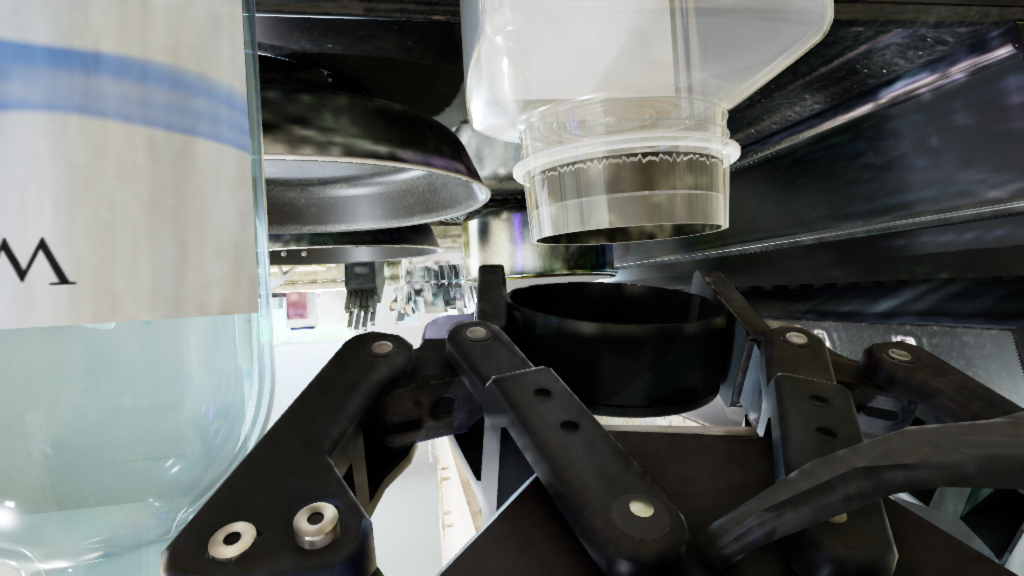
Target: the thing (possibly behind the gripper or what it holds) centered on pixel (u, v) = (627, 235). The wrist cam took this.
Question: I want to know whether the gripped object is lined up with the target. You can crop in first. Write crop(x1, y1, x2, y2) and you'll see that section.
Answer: crop(420, 70, 830, 480)
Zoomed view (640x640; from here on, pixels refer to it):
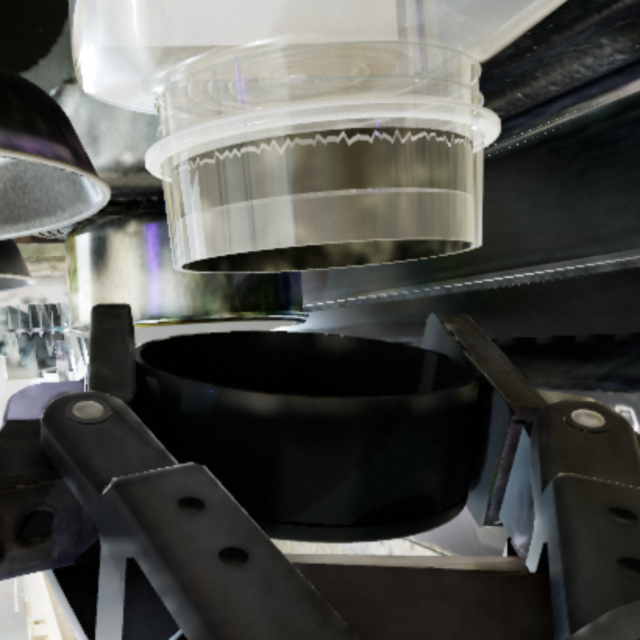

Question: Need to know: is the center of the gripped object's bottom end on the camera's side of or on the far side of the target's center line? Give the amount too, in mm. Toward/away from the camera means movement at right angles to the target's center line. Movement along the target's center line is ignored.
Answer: Unclear from this view: somewhere between 12.0 mm to the camera's side and 0.0 mm. A closer look or another angle would help.

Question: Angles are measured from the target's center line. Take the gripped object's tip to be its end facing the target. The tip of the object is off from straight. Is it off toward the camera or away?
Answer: toward

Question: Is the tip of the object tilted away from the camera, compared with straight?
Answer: No

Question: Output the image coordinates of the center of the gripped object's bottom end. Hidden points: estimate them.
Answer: [299, 358]

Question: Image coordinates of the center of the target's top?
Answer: [323, 258]

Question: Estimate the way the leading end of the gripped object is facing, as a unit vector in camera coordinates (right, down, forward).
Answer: [0.03, -0.98, -0.18]

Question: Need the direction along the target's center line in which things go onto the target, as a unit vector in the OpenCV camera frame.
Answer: [-0.06, -1.00, 0.01]

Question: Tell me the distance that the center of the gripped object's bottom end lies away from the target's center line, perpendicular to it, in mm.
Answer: 5.1 mm
